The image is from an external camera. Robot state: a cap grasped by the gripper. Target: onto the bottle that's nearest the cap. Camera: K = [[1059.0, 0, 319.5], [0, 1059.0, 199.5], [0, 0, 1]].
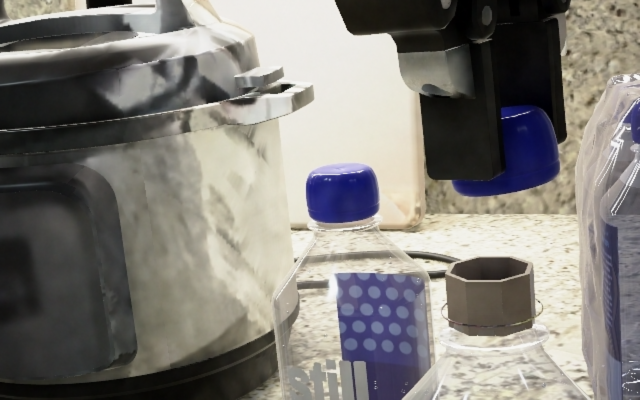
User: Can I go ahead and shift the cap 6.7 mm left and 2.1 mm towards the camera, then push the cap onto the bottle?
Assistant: No. Swing the cap's tail end 7° right, pivoting on its lower end. Then make that move, and slide it straight on.
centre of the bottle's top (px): [489, 268]
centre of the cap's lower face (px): [507, 183]
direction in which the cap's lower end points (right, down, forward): [0.21, 0.96, 0.18]
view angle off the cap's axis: 78°
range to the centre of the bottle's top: 31.9 cm
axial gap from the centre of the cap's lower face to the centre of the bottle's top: 25.1 mm
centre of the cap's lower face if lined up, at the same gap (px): [484, 186]
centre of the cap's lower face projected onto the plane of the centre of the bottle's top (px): [511, 264]
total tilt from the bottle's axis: 7°
